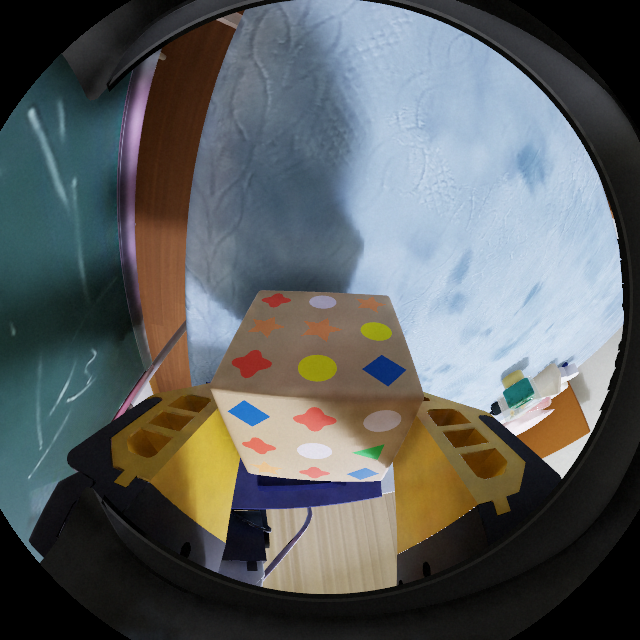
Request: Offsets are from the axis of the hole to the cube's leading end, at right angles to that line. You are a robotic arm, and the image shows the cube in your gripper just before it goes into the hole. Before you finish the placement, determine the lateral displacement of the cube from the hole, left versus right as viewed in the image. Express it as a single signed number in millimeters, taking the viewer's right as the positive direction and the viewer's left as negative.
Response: -3.7 mm
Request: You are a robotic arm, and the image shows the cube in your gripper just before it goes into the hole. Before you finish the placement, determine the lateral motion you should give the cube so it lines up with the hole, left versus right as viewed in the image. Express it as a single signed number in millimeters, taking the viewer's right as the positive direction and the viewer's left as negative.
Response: +3.7 mm
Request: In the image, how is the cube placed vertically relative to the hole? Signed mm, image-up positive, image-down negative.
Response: +7.4 mm
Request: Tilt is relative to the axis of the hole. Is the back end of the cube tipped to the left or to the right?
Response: left
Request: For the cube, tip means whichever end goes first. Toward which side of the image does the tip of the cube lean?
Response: Right
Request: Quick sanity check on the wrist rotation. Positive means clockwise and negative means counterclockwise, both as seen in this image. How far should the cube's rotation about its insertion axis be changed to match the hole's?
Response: -10°
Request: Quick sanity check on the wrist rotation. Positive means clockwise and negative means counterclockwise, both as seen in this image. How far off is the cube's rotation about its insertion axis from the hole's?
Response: 10°
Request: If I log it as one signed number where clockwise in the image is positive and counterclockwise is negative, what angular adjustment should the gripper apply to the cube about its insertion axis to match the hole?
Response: -10°
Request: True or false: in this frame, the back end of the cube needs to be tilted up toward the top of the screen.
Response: False
